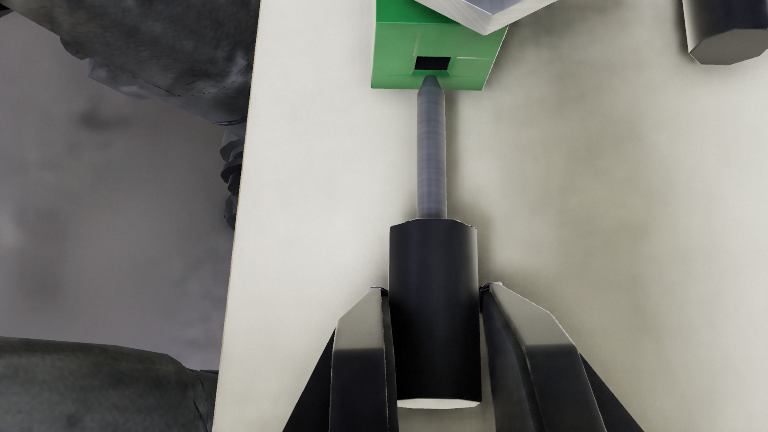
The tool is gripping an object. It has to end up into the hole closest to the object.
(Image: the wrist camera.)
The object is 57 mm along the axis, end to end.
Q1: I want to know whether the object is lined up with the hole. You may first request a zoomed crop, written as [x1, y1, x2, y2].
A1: [310, 10, 580, 280]
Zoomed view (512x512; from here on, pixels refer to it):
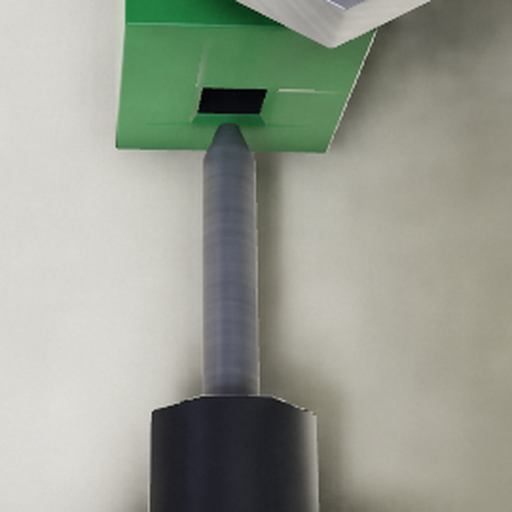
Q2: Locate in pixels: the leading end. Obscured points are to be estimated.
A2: (228, 125)
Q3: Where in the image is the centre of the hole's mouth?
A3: (232, 105)
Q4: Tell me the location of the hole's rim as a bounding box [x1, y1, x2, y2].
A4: [198, 88, 267, 120]
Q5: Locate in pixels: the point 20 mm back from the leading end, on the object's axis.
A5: (230, 322)
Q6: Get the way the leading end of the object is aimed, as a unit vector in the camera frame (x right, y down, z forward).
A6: [0.01, -0.94, 0.34]
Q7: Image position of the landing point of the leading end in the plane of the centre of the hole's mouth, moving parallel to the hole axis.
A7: (228, 92)
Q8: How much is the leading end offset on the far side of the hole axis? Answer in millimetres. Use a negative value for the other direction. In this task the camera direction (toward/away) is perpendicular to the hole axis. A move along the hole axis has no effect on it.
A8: -3
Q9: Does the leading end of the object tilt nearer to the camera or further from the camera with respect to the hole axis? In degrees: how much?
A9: 4 degrees further
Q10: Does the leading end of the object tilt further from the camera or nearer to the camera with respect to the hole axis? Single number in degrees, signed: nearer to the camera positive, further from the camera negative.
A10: -4
